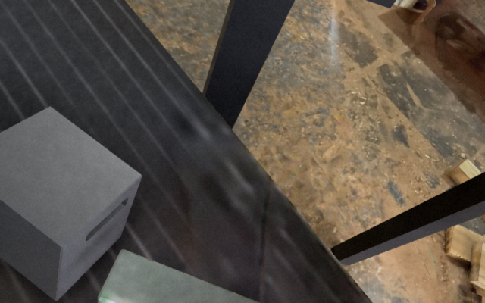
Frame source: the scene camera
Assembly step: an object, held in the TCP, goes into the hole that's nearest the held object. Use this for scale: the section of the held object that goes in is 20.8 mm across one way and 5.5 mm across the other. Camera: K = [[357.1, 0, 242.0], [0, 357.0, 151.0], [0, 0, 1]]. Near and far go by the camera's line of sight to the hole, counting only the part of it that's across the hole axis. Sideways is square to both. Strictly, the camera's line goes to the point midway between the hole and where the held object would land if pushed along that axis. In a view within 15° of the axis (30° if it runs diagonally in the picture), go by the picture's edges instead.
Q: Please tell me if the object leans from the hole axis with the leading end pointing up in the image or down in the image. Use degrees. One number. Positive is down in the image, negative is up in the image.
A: +15
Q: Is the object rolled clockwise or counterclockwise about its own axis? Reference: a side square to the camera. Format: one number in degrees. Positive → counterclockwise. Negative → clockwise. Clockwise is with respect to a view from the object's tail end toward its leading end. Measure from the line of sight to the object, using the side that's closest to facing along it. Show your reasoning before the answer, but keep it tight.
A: Across its leading end, its midline runs from (93, 299) to (121, 250)
Square to the camera, that would run from (94, 301) to (121, 247)
So it's rolled about 23° clockwise
=> -23
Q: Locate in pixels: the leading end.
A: (108, 273)
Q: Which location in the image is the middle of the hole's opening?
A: (108, 218)
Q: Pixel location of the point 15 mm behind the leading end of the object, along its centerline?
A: (146, 288)
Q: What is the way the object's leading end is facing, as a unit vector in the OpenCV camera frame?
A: [-0.93, -0.38, -0.04]
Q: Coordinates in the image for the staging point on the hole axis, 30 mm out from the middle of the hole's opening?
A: (171, 267)
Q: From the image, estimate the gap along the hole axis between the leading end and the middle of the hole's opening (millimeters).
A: 12.6
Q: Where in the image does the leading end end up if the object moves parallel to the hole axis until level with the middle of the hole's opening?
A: (81, 252)
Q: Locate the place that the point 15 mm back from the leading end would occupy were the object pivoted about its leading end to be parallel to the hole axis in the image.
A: (140, 298)
